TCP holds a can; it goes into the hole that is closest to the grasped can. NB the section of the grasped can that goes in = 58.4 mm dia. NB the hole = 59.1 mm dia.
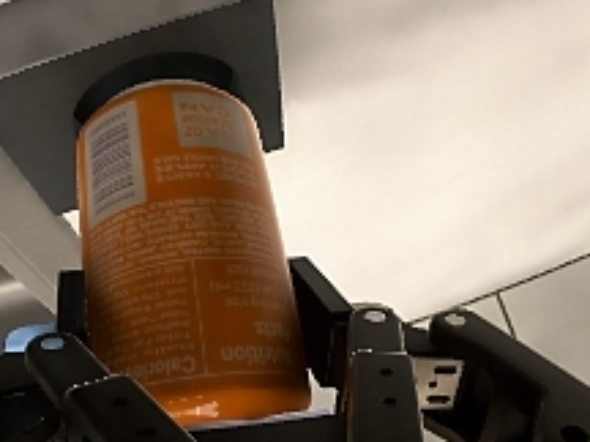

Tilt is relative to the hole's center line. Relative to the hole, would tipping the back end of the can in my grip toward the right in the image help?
Yes

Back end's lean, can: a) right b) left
b

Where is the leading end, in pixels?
(165, 127)

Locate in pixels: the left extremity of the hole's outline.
(75, 139)

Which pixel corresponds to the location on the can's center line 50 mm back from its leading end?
(183, 266)

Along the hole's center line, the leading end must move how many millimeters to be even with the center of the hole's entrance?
5.4 mm

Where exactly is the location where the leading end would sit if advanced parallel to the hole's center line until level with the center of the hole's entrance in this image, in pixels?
(161, 114)
